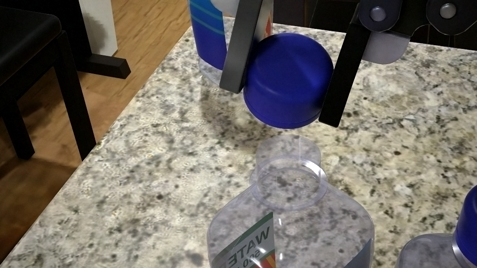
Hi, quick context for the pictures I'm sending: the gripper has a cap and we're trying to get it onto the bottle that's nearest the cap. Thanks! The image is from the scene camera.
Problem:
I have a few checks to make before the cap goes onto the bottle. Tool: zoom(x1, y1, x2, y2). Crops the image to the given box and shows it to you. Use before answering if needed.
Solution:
zoom(140, 30, 370, 260)
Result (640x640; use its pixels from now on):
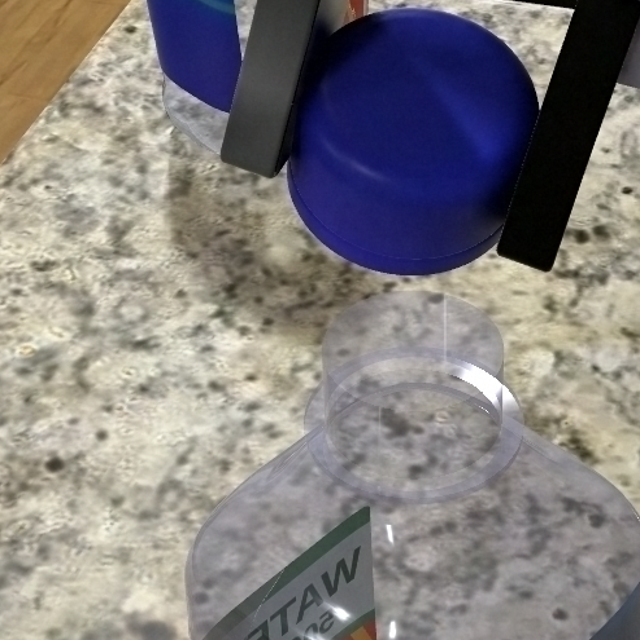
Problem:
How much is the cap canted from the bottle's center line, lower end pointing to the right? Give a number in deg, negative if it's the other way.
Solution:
-7.9
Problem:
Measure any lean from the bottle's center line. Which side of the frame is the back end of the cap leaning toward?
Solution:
Right
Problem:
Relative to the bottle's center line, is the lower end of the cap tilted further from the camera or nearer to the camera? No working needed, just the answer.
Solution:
Further
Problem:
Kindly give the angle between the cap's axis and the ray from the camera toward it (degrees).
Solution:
36.0°
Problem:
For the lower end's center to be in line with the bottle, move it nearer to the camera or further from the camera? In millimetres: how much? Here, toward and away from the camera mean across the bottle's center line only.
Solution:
Nearer, 1 mm
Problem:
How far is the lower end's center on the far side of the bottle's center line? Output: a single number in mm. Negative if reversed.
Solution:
1
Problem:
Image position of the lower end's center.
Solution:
(403, 177)
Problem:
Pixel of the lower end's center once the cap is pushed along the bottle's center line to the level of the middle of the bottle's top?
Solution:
(404, 342)
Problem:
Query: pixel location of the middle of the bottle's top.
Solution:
(412, 347)
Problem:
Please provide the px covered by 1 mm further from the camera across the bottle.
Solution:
4.8
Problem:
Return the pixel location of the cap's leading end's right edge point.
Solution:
(521, 185)
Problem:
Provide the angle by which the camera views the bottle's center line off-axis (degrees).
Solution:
47.4°
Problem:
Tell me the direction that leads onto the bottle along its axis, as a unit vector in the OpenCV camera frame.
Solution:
[0.06, 0.76, 0.65]
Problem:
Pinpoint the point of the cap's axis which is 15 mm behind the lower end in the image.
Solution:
(419, 107)
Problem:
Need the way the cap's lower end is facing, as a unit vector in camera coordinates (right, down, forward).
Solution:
[-0.07, 0.52, 0.85]
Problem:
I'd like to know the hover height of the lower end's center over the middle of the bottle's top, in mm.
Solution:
29 mm
